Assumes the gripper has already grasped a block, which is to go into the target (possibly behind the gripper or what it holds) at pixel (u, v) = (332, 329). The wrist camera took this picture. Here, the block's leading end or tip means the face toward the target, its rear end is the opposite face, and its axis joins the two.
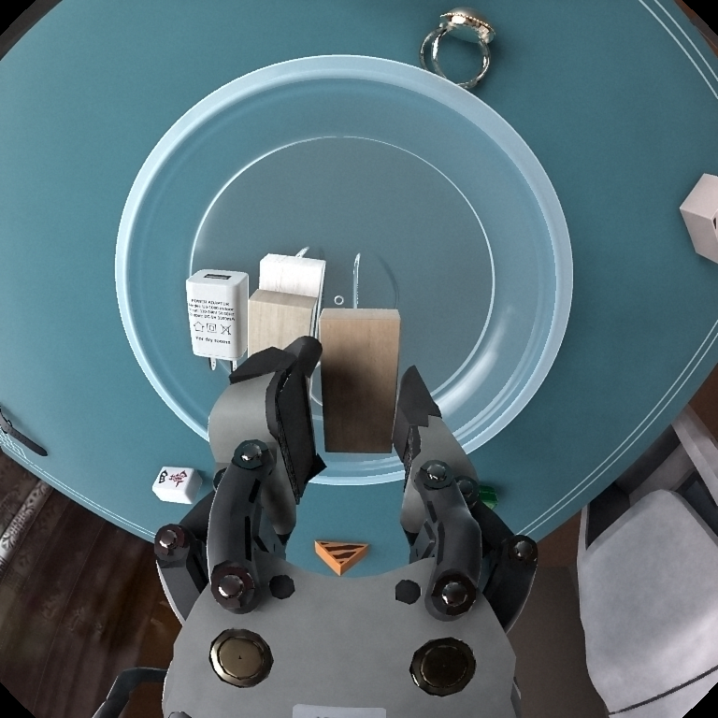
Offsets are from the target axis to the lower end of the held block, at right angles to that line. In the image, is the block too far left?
No
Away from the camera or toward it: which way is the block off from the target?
away
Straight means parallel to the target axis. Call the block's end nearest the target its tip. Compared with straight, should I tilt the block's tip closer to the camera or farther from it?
Closer to the camera.
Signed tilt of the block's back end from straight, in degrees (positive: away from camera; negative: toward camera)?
-8°
